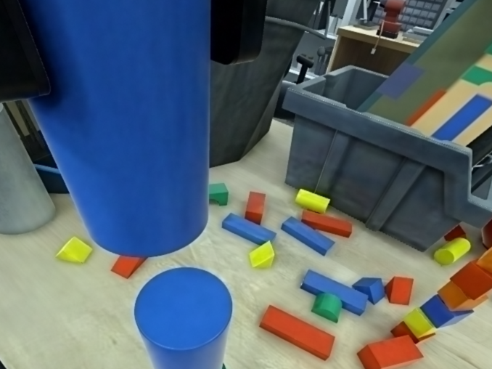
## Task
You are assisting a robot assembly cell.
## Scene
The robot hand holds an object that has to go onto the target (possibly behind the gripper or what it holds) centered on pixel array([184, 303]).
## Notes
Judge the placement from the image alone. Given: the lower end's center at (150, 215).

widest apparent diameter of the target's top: 100 px
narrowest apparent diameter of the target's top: 83 px
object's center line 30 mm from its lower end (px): (120, 70)
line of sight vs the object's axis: 52°
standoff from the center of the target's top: 24.7 mm
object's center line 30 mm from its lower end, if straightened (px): (124, 71)
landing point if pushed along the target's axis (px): (160, 275)
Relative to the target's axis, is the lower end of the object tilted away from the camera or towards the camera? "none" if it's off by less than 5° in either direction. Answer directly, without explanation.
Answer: none
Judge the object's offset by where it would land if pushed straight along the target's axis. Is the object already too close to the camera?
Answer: No
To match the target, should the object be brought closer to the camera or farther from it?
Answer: Closer
